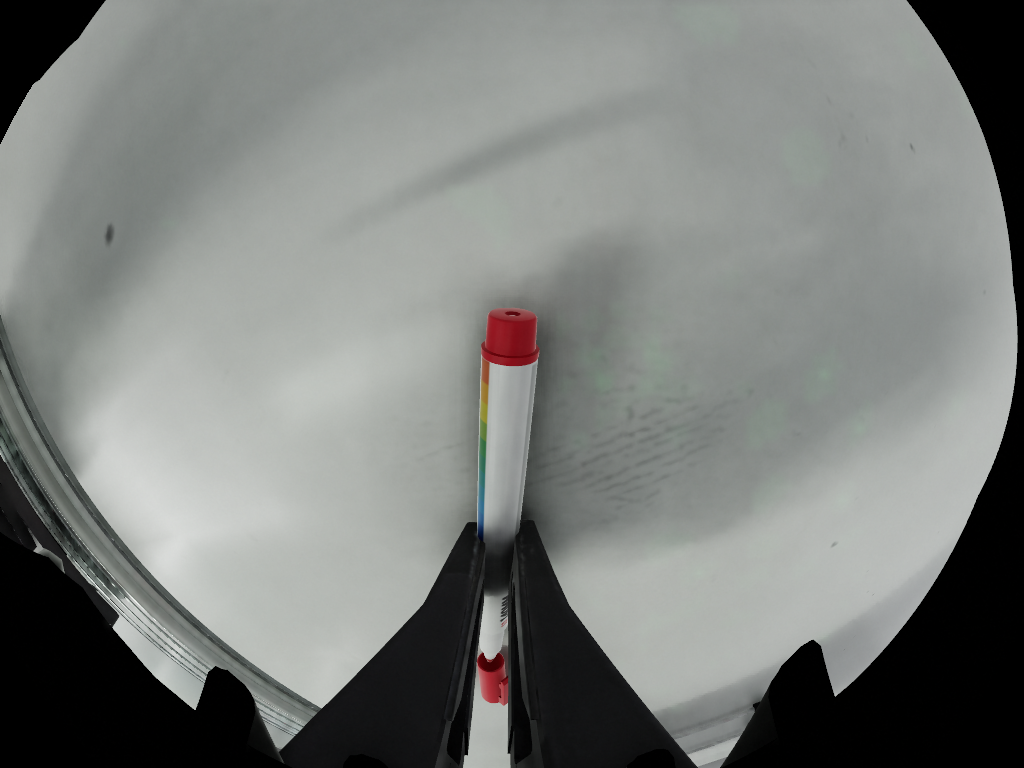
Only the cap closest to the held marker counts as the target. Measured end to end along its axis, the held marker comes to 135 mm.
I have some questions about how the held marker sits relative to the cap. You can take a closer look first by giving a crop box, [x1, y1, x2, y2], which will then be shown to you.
[450, 600, 550, 700]
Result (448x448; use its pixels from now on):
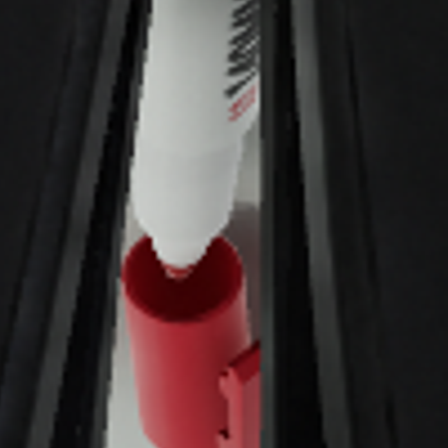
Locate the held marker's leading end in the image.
(178,272)
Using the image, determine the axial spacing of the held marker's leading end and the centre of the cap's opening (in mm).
1
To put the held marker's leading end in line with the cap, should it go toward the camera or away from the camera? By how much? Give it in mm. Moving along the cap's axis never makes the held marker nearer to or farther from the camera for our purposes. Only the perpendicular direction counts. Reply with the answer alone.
0 mm
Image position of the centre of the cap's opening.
(182,273)
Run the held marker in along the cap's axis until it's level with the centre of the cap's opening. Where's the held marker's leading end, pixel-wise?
(178,276)
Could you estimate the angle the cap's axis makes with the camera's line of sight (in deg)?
25
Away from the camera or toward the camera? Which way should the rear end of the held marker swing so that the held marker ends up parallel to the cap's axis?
away
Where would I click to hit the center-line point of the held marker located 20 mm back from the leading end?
(183,182)
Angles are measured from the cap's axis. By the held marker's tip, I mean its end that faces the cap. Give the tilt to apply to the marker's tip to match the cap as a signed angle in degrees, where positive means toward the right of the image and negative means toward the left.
+3°
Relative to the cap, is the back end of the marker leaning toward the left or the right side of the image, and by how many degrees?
Toward the right side, 3 degrees
